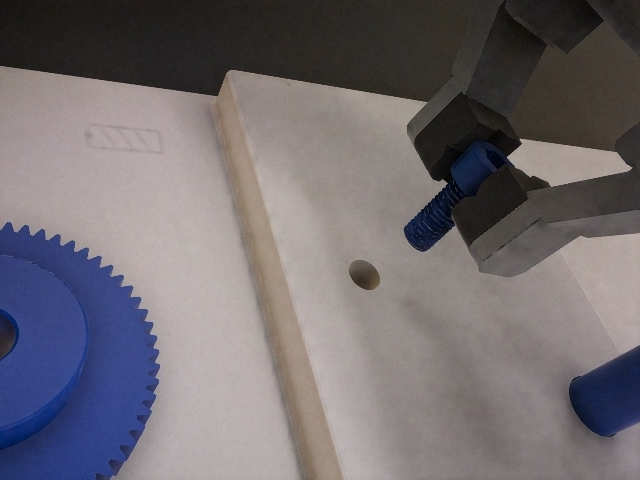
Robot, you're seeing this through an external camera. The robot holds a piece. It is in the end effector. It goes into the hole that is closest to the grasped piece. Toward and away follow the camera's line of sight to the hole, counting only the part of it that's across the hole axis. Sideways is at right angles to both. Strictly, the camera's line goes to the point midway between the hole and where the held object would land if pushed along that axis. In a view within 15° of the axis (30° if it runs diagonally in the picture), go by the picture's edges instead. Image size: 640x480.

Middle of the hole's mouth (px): (364, 274)
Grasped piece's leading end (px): (415, 239)
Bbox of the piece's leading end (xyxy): [402, 225, 428, 252]
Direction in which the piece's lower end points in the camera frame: [-0.54, 0.58, 0.61]
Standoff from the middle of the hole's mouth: 1.5 cm
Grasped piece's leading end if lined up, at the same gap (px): (393, 241)
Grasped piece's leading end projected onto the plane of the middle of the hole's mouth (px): (386, 270)
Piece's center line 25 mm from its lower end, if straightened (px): (476, 173)

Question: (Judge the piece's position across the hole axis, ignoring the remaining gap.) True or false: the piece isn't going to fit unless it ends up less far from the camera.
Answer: True

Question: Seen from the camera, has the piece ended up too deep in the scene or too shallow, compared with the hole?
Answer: Too deep

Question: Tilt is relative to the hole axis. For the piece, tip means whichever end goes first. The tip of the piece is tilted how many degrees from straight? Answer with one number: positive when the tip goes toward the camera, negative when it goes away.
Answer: +9°

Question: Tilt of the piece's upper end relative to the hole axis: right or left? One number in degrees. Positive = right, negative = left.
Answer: 4
